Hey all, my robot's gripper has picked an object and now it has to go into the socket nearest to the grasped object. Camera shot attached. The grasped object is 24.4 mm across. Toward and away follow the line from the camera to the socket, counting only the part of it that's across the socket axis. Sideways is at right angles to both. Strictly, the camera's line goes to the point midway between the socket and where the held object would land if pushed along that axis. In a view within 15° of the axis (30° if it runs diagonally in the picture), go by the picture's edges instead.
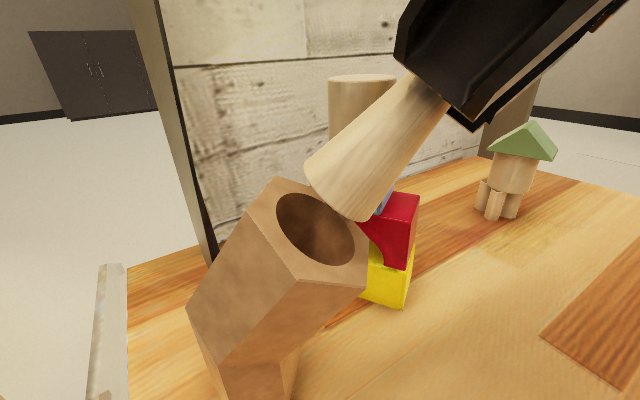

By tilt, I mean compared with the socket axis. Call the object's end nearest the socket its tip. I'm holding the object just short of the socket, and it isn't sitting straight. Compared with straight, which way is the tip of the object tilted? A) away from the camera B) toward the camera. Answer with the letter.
B
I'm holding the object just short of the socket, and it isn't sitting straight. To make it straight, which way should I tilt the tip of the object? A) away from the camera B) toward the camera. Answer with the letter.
A
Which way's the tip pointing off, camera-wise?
Toward the camera.
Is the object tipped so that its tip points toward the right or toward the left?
Its tip points toward the left.
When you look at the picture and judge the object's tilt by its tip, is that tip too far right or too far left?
The tip is too far left.
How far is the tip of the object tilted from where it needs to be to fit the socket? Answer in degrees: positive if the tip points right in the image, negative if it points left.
-3°
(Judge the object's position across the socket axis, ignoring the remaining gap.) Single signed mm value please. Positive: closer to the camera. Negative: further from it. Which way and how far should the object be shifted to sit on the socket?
5.1
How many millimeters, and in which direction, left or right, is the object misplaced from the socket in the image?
2.3 mm, left
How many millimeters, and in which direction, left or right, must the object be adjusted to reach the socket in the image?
2.3 mm, right
